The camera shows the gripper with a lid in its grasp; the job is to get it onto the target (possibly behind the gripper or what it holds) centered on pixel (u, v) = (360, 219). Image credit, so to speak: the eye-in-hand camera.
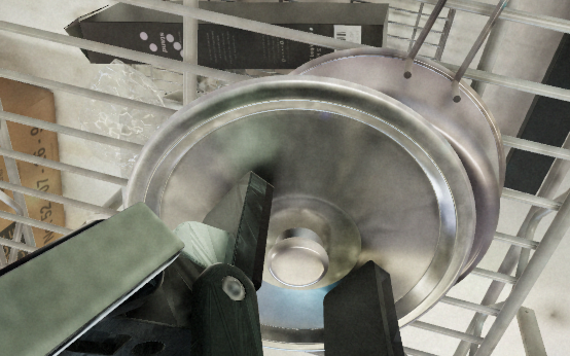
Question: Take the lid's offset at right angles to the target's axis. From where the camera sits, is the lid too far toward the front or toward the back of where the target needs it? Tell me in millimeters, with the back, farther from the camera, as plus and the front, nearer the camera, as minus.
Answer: -3.8 mm
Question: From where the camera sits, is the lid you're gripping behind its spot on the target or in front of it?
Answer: In front
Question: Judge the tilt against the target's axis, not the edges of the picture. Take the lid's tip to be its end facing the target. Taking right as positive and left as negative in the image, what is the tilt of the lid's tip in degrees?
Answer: -10°
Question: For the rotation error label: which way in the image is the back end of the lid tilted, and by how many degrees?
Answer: Right, 10°
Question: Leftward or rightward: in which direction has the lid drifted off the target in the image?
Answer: Leftward
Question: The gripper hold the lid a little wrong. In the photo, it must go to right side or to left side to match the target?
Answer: Right side
